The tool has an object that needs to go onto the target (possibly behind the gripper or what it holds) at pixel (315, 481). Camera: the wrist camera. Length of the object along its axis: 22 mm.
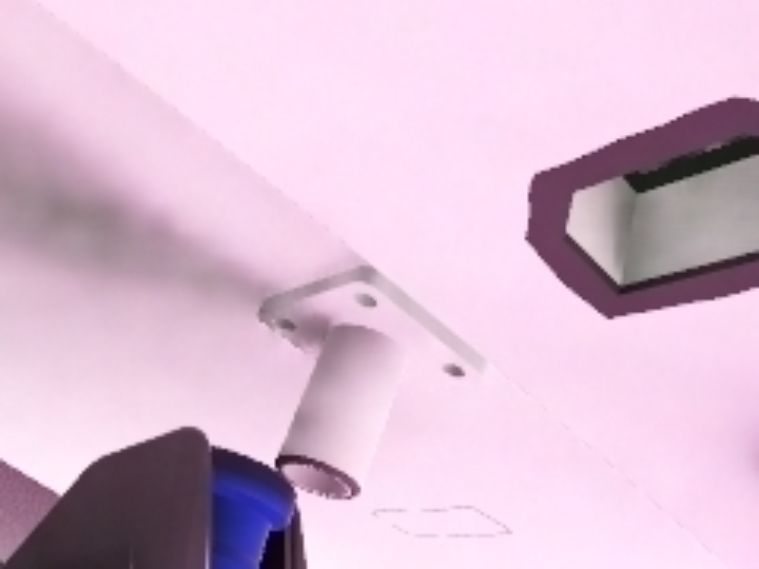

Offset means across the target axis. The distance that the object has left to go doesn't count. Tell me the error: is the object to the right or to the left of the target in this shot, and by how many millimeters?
To the left, 7.8 millimeters

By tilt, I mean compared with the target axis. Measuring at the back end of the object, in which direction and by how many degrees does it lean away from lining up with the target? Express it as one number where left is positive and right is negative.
-5°

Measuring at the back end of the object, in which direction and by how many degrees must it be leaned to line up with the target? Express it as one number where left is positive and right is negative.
+5°
